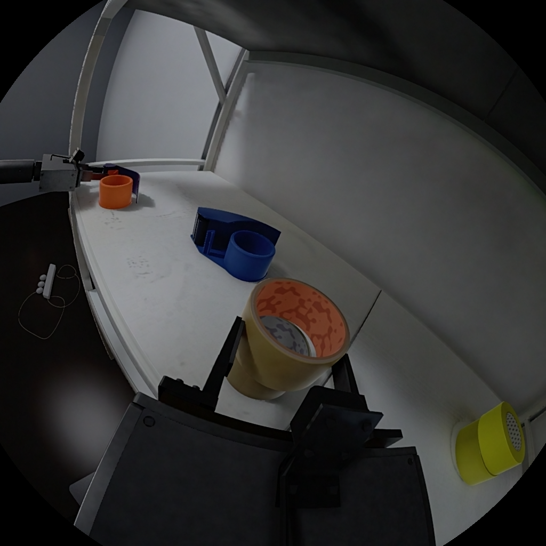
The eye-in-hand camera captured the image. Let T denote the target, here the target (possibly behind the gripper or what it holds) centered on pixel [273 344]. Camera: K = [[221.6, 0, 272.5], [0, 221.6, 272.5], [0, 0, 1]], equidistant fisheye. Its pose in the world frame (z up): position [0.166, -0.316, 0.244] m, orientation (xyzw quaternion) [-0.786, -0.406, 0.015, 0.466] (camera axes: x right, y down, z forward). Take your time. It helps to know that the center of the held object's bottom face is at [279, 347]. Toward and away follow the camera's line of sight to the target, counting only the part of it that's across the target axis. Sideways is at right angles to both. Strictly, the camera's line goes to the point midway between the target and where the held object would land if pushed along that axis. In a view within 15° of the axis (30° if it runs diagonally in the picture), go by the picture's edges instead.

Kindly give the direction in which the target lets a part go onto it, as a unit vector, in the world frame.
[0.00, 0.00, -1.00]

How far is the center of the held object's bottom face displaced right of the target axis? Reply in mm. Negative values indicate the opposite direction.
6.6

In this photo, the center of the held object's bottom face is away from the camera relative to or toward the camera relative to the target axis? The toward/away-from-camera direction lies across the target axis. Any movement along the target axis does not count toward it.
toward

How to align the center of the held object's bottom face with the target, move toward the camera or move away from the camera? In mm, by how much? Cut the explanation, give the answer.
10.8 mm away

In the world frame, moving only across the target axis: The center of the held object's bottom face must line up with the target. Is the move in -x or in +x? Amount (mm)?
9.2 mm -x

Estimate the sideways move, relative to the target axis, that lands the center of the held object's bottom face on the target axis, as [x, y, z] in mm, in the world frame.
[-9.2, 8.6, 0.0]

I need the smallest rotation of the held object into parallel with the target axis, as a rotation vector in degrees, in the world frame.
[2, 0, 0]

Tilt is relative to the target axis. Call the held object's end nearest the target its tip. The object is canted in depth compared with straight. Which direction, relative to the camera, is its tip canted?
Toward the camera

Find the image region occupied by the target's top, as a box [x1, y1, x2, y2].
[231, 311, 311, 384]

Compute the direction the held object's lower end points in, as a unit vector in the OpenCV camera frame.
[-0.37, 0.75, 0.54]

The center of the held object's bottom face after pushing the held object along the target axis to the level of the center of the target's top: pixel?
[274, 355]
